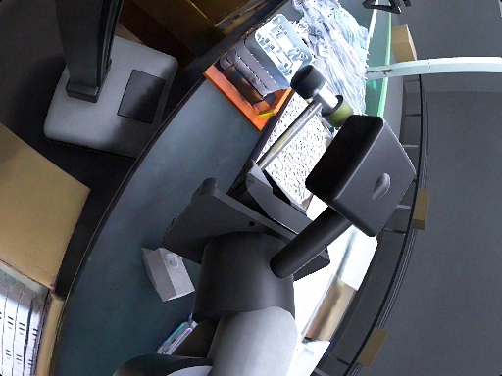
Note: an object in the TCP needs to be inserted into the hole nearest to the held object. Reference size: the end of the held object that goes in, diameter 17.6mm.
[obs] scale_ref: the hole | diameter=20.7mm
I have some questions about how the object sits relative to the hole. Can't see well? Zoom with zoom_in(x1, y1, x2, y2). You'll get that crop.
zoom_in(130, 190, 230, 290)
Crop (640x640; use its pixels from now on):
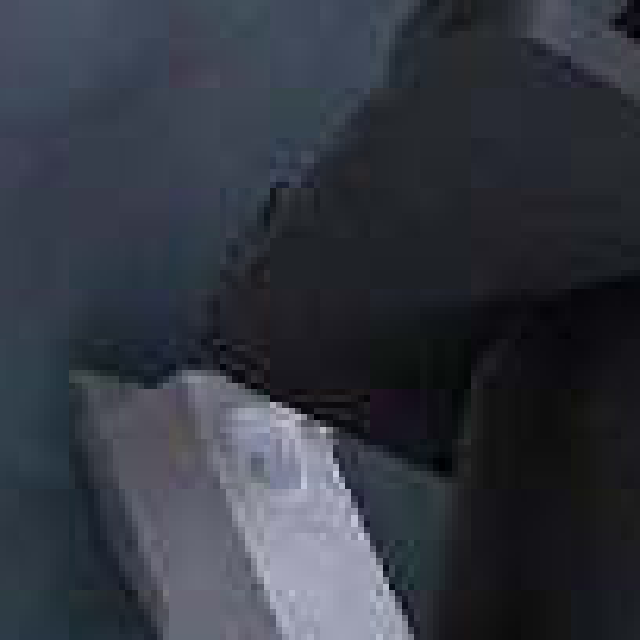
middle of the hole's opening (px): (268, 449)
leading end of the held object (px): (317, 426)
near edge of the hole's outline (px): (244, 462)
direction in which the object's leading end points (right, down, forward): [-0.63, 0.67, 0.40]
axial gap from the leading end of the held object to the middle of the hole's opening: 14.2 mm
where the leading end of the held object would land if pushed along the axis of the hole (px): (269, 452)
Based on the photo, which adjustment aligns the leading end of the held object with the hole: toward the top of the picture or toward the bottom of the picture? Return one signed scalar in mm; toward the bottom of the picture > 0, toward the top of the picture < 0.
-0.7
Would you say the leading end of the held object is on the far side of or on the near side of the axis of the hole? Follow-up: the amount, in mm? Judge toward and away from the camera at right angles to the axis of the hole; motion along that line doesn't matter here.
Can't tell exactly from this view: probably between 4.0 mm to the near side and 7.0 mm to the far side. I'd look again from closer, or from another side.
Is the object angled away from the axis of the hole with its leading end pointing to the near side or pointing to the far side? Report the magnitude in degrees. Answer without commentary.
19.7° to the far side
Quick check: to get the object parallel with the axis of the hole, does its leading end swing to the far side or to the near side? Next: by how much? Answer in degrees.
19.7° to the near side
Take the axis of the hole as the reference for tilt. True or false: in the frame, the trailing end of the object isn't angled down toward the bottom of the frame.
True
